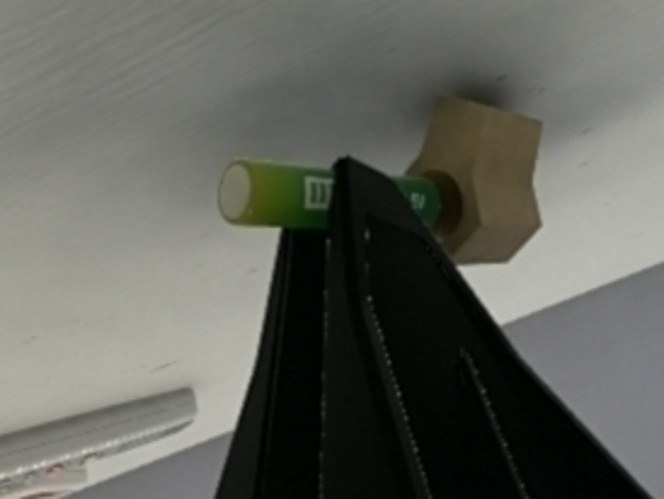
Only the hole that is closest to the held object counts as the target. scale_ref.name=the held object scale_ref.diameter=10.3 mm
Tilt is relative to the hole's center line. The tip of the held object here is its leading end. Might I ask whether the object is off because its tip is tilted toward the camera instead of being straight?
Yes

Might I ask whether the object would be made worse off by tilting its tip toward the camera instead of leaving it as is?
Yes
